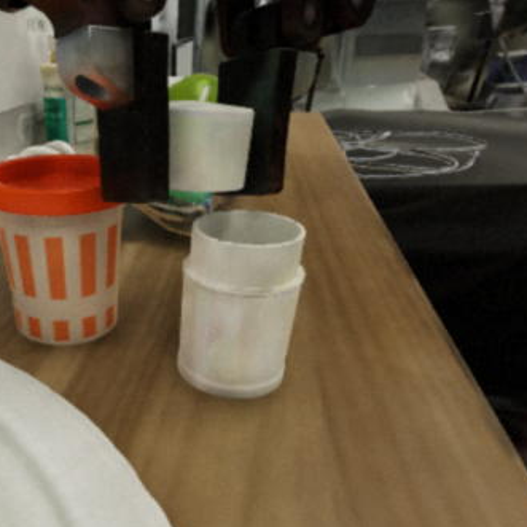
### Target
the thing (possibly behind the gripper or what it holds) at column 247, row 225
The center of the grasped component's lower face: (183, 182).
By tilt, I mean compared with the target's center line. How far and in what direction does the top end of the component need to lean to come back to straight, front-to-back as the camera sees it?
7° toward the camera
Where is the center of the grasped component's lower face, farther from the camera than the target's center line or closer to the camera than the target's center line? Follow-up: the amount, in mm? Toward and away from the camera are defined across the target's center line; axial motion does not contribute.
Farther, 5.9 mm
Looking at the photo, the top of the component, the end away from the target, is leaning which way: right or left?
right
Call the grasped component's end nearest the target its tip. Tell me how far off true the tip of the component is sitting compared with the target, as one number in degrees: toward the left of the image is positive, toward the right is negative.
3°
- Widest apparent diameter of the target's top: 113 px
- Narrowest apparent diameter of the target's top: 36 px
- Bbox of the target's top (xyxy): [192, 209, 305, 245]
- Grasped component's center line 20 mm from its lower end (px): (191, 104)
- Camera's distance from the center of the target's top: 14.6 cm
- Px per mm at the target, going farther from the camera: 1.2
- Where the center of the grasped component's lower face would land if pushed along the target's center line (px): (181, 216)
